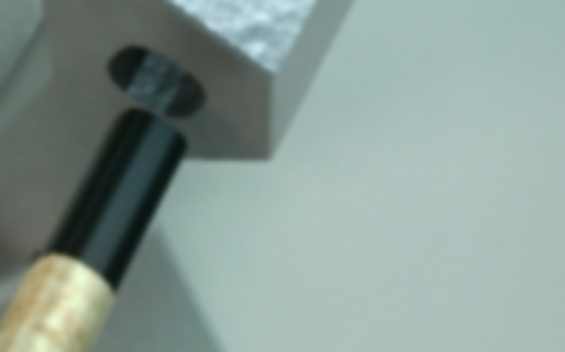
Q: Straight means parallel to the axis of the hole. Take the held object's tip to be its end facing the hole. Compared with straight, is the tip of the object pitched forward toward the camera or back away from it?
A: The tip is pitched back away from the camera.
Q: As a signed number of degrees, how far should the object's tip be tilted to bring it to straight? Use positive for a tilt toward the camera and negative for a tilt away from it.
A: +10.2°
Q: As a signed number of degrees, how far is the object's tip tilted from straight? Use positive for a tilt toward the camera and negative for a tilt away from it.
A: -10.2°
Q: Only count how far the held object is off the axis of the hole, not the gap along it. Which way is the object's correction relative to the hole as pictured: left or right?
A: Left
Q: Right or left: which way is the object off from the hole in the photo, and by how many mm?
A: Right, 1.9 mm
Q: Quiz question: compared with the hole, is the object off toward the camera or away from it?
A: Toward it
